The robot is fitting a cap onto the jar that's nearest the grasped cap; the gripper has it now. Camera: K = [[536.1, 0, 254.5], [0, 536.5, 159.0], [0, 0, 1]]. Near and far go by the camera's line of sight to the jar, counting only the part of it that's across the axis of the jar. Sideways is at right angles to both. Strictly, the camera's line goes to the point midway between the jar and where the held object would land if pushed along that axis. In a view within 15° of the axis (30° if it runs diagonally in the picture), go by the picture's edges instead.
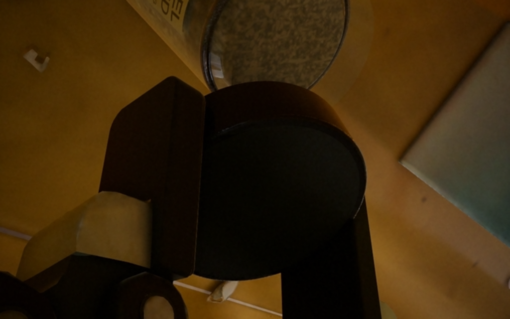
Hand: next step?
Swing the cap's back end 11.7 degrees up in the image and 12.0 degrees farther from the camera, pivoting on its leading end. Move the cap 26.8 mm up in the image and 4.2 mm farther from the camera. Then push it straight on.
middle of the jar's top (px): (307, 59)
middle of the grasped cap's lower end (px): (248, 170)
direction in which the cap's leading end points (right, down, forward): [-0.26, -0.62, 0.74]
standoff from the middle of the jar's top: 13.4 mm
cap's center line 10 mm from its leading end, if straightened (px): (273, 198)
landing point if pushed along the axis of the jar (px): (218, 136)
